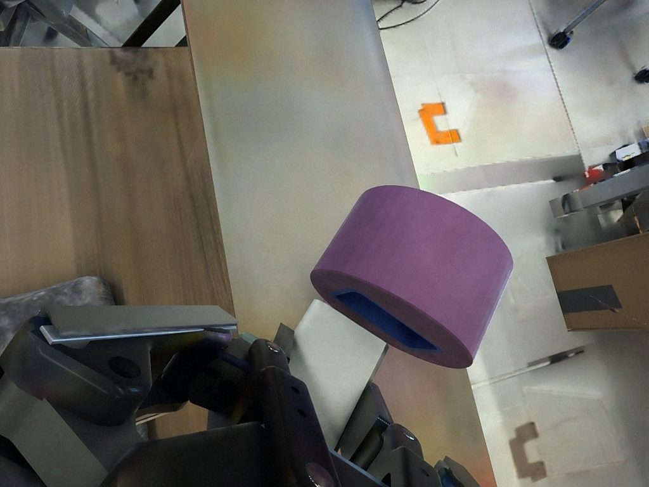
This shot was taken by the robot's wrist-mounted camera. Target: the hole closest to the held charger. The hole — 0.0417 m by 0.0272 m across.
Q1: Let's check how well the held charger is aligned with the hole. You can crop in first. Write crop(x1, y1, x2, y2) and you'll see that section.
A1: crop(230, 200, 480, 450)
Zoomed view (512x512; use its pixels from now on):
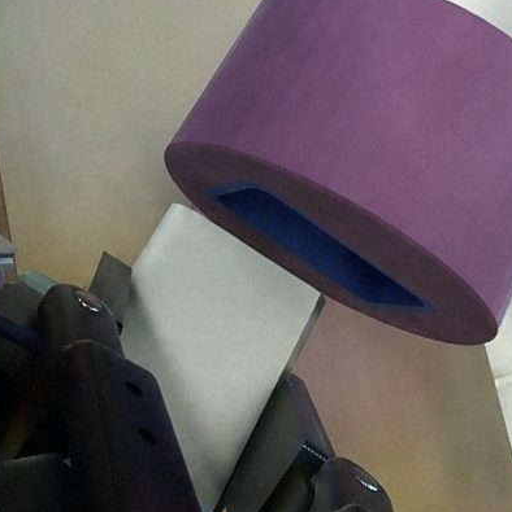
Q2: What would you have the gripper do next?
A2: Swing the held charger's rear end 3 deg away from the viewer, pivoting on its leading end. Twist it 12 deg clockwise, as seen from its rear end. Shift the held charger 12.7 mm to the right and 12.8 mm toward the viewer. Then slide it straight in.
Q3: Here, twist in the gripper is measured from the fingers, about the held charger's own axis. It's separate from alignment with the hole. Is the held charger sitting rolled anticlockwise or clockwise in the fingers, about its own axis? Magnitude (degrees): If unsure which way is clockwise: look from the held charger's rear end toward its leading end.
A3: 8 deg anticlockwise
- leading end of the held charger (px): x=241, y=256
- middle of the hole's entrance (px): x=316, y=249
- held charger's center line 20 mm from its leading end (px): x=195, y=338
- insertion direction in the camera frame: [0.51, -0.79, 0.33]
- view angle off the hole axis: 76 deg
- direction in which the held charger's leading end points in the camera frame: [0.50, -0.78, 0.38]
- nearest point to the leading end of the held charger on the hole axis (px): x=301, y=276
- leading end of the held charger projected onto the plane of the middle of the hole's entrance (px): x=256, y=230
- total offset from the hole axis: 18.0 mm
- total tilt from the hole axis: 3 deg
